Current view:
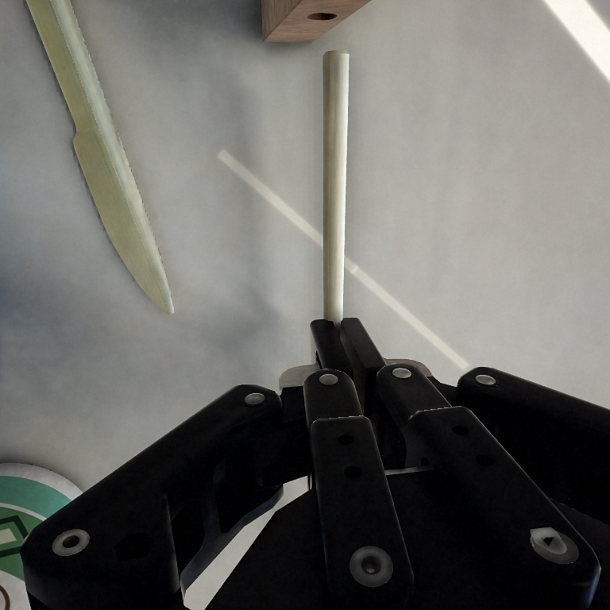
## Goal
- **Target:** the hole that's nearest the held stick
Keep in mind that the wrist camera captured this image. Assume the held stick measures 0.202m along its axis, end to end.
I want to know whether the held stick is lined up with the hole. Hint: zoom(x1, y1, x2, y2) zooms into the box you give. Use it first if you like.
zoom(270, 0, 440, 170)
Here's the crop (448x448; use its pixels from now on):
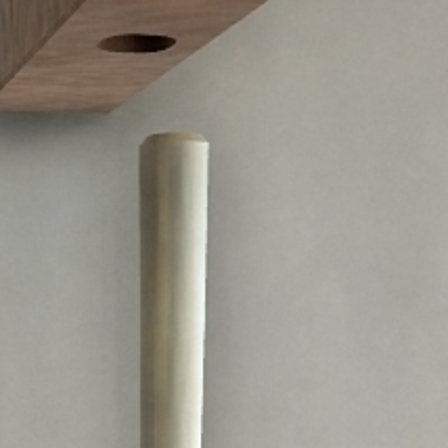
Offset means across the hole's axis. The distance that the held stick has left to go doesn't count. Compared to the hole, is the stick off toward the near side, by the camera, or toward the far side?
Toward the far side, 3.7 mm.
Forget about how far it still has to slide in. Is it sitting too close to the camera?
No
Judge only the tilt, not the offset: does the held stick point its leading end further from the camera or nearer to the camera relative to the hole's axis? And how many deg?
Nearer, 4°
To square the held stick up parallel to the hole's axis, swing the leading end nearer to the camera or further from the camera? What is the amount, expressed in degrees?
Further, 4°
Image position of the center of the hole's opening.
(136, 43)
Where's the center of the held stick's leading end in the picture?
(173, 135)
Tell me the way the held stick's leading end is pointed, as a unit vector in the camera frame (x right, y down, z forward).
[-0.02, -0.94, -0.35]
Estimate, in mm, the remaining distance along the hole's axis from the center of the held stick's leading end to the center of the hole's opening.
7.5 mm
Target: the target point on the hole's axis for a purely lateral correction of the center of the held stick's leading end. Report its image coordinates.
(136, 129)
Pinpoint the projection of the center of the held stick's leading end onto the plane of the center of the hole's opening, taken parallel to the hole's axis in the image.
(173, 51)
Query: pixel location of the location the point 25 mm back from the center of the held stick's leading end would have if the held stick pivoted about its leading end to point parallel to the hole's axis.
(172, 394)
